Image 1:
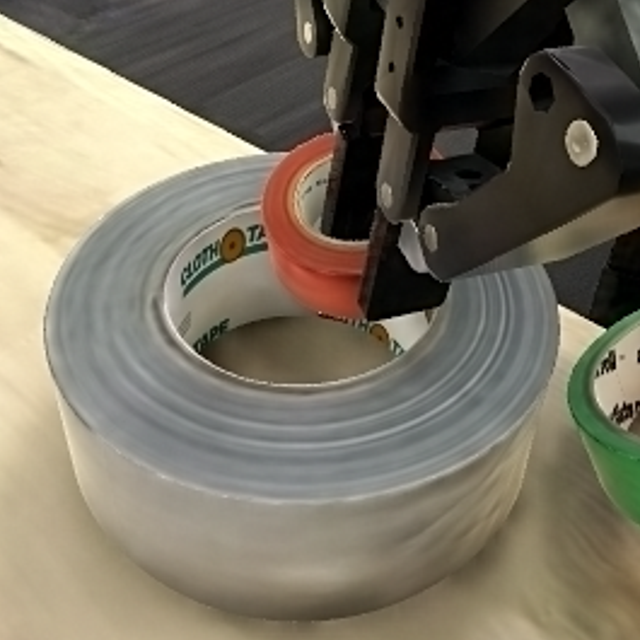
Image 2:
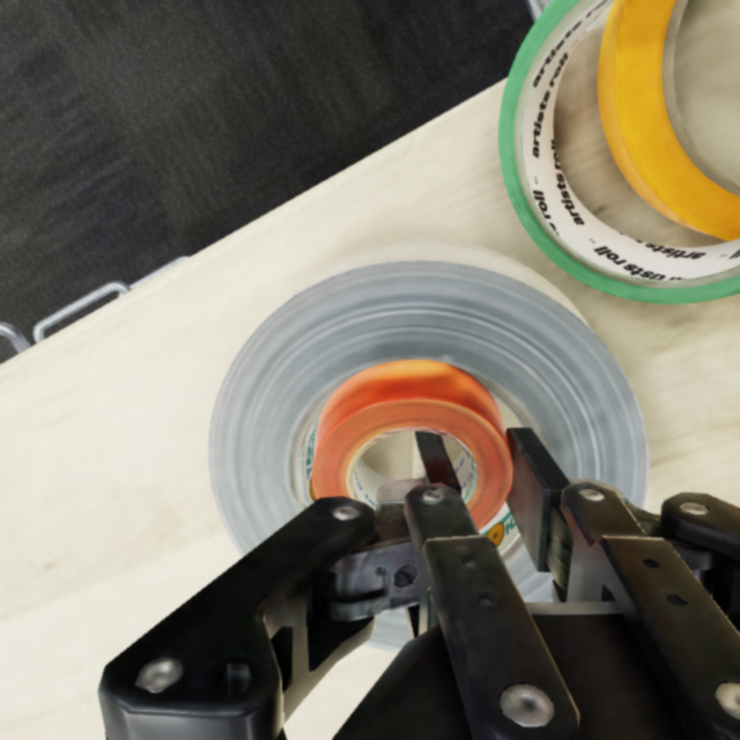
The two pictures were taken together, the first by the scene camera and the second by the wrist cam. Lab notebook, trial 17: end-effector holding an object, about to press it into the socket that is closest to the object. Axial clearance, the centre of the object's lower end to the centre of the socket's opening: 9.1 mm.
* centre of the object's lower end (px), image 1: [364, 240]
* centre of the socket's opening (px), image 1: [301, 283]
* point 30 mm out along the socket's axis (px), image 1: [301, 196]
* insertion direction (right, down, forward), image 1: [0.01, 0.81, 0.59]
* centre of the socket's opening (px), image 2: [416, 480]
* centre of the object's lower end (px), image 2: [409, 438]
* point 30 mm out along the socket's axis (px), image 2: [408, 536]
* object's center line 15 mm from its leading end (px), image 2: [413, 471]
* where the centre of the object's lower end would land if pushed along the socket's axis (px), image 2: [411, 425]
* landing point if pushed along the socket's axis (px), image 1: [362, 264]

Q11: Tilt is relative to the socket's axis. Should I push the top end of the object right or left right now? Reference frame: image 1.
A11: Right

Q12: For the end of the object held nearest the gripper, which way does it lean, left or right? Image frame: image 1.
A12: left

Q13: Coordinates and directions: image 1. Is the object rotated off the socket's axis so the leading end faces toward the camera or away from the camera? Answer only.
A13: away

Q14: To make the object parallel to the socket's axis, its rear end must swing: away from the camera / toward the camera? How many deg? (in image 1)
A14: away, 12 degrees

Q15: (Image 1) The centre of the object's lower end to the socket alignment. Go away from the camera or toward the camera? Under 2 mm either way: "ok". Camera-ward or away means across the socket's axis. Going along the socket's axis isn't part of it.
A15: toward

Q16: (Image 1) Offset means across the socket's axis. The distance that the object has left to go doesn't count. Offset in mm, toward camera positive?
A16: -8.8 mm

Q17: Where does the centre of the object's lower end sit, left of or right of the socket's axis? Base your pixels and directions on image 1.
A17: right

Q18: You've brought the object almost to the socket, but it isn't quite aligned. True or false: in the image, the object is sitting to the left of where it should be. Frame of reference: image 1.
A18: False

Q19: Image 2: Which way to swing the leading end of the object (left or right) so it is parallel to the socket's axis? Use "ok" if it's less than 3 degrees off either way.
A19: right

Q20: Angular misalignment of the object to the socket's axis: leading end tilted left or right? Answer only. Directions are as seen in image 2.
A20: left
